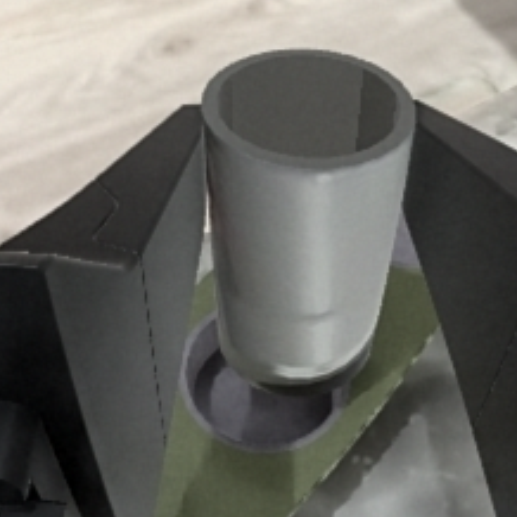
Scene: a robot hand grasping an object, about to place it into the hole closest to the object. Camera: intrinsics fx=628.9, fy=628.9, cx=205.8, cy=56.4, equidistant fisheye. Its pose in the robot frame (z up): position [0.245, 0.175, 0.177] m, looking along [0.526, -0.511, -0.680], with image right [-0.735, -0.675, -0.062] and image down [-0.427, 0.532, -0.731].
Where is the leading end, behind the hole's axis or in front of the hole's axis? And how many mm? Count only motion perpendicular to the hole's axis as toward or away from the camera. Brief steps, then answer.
Leading end at (294, 333), hole at (264, 372)
Gap along the axis ≈ 7.7 mm
Pushed straight in, it lands at (292, 345)
Its miss has a component of 29.1 px away from the viewer
Scale that way ≈ 3.98 px/mm
Offset = 29.1 / 3.98 = 7.3 mm
=> 7.3 mm behind
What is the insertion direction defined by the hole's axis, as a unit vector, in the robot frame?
[0.00, 0.00, -1.00]
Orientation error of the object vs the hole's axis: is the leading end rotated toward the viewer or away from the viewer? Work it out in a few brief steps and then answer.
If it were straight, the object would be seen about 22° from end-on
It's seen about 35° from end-on
Its top leans 35 - 22 = 13° away from the viewer, so its leading end points toward the viewer
=> Toward
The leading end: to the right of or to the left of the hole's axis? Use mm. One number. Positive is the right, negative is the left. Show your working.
Leading end at (294, 333), hole at (264, 372)
Gap along the axis ≈ 7.7 mm
Pushed straight in, it lands at (292, 345)
Its miss has a component of 25.3 px to the right
Scale that way ≈ 4.37 px/mm
Offset = 25.3 / 4.37 = 5.8 mm
=> 5.8
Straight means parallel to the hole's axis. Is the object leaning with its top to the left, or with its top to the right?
Top to the left
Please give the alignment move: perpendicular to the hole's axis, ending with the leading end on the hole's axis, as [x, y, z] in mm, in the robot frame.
[0.8, 9.3, 0.0]
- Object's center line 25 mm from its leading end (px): (299, 260)
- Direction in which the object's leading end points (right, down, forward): [0.06, 0.87, 0.49]
